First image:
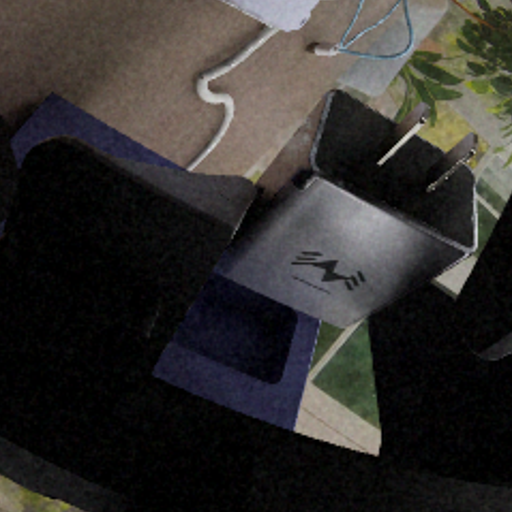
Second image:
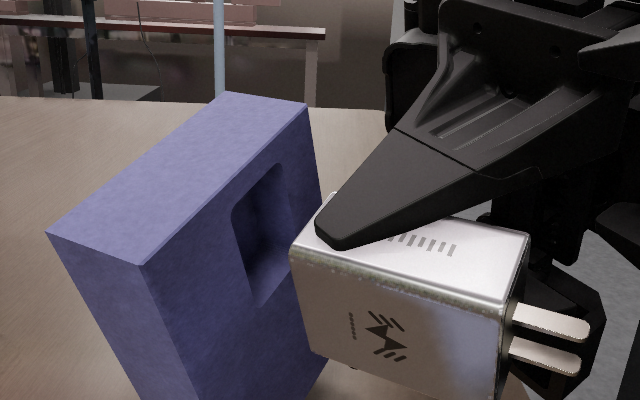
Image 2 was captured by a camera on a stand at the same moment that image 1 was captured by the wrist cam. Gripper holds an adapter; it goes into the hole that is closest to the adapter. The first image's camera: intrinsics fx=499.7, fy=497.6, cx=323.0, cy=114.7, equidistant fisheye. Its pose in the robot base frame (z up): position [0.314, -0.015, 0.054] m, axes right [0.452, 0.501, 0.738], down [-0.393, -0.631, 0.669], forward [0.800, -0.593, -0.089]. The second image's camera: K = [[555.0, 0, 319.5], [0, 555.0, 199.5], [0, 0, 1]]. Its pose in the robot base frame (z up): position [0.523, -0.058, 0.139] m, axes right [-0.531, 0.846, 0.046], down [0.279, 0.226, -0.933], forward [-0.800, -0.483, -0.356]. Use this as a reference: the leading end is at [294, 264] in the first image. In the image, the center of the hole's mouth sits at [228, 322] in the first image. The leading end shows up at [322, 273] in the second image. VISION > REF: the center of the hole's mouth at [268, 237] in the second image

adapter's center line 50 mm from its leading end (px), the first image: [399, 173]
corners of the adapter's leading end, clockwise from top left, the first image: [242, 195], [363, 256], [349, 333], [211, 272]
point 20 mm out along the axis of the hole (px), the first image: [252, 301]
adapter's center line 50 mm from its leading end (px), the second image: [504, 327]
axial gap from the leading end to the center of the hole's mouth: 28 mm
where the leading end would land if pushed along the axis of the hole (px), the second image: [242, 248]
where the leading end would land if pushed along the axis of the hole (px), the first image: [257, 297]
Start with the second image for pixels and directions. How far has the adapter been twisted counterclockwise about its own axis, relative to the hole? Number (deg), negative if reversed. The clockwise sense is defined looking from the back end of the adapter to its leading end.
+1
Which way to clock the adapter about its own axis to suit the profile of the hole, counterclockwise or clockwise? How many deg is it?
clockwise, 1°
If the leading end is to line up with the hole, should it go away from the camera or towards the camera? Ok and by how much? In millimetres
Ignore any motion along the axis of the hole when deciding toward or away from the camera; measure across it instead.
away, 13 mm
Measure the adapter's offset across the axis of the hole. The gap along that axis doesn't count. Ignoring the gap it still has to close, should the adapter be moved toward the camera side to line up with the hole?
No
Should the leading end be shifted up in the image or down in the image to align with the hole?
up
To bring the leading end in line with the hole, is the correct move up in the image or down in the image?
up
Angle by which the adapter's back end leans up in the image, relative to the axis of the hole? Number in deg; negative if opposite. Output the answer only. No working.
+1
